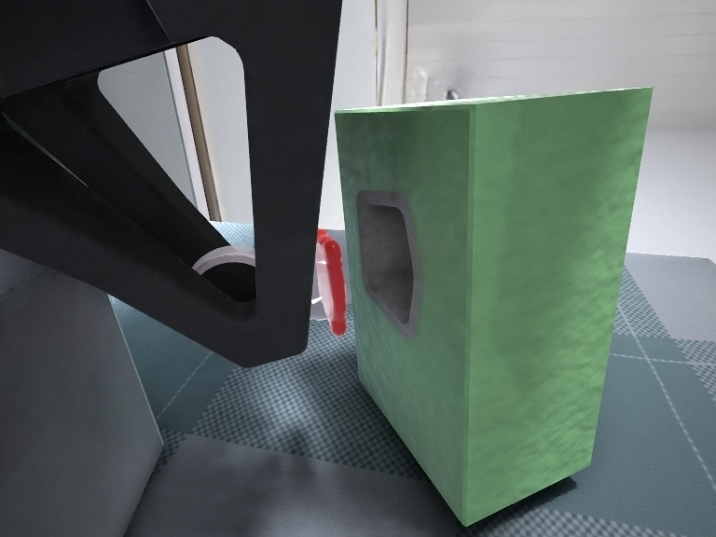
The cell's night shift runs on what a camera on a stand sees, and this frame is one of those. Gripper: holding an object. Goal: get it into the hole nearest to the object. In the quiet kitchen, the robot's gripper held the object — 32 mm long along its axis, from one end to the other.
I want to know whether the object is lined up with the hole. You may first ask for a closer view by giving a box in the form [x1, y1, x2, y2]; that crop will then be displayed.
[150, 80, 490, 420]
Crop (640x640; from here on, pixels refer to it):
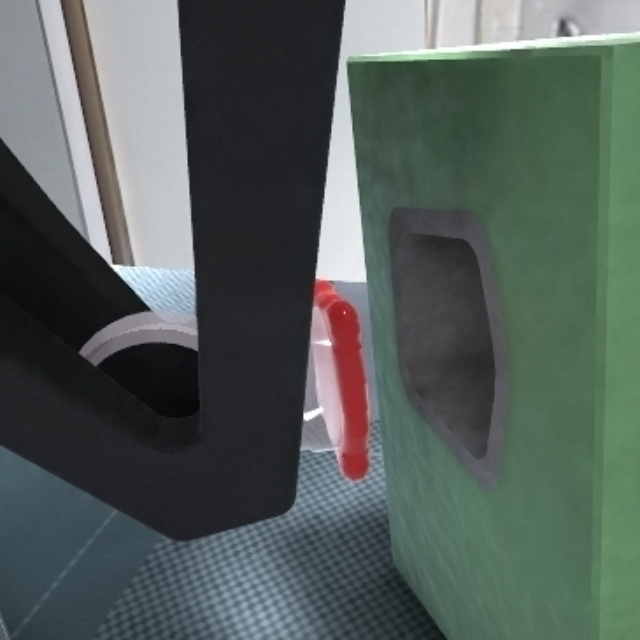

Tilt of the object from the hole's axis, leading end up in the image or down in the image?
Down

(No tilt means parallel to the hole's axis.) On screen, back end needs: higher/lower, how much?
Lower, 4°

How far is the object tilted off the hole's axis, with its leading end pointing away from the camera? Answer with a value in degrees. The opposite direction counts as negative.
-7

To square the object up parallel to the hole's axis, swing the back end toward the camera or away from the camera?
Toward

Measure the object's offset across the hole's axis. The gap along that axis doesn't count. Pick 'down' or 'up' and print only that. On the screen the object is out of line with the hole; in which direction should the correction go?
up
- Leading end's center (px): (353, 372)
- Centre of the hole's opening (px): (443, 337)
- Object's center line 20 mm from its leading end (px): (179, 400)
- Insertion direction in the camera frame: [0.92, -0.21, 0.33]
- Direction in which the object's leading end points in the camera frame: [0.96, -0.15, 0.22]
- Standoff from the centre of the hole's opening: 12.6 mm
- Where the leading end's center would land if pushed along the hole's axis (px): (449, 350)
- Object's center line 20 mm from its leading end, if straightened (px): (182, 412)
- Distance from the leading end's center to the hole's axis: 1.9 mm
